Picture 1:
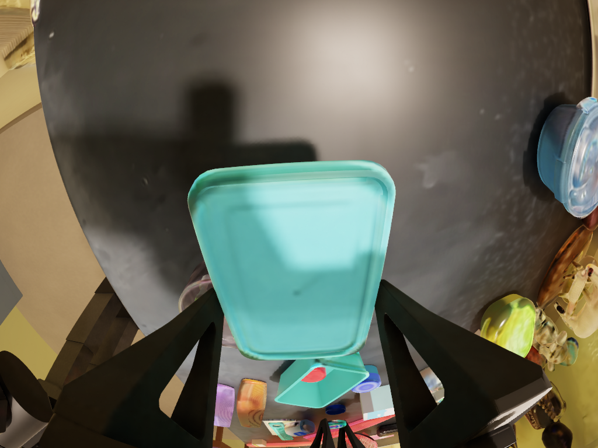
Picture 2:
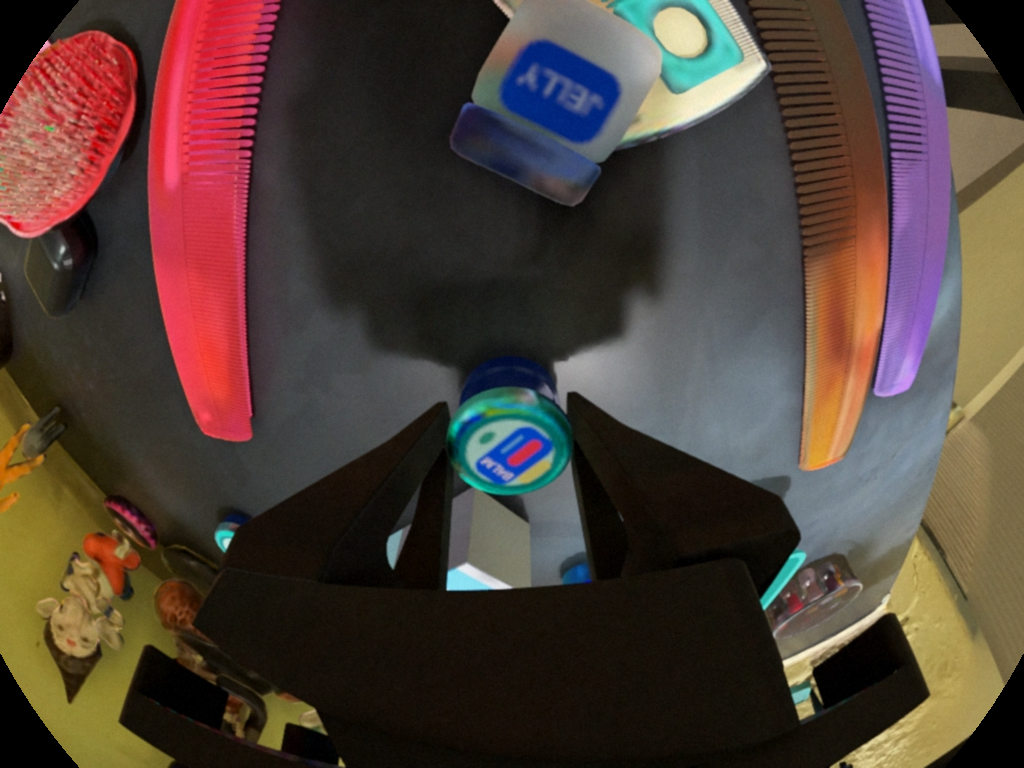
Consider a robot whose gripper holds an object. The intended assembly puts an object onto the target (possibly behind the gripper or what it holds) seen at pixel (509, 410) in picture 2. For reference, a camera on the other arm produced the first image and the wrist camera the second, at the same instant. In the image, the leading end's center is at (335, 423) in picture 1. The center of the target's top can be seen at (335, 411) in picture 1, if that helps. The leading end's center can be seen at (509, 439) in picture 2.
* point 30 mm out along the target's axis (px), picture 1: (337, 427)
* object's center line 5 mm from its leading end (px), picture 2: (510, 450)
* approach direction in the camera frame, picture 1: [-0.02, -0.50, 0.87]
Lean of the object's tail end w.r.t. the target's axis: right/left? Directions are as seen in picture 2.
right
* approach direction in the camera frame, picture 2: [0.01, -0.54, 0.84]
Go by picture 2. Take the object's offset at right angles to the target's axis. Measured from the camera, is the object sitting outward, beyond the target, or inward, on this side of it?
Inward
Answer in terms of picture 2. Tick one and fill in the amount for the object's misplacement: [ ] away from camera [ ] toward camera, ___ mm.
Toward camera, 4.2 mm
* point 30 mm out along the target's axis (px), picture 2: (507, 473)
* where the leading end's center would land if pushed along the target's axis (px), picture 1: (334, 412)
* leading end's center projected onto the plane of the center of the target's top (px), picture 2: (510, 400)
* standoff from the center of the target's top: 20.2 mm
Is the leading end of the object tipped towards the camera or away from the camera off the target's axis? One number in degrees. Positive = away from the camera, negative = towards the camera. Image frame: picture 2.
+1
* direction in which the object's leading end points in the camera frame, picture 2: [-0.02, -0.53, 0.85]
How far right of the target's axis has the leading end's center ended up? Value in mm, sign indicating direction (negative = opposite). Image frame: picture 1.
-2.9
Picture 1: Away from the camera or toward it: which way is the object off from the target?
away
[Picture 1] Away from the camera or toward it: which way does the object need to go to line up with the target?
toward
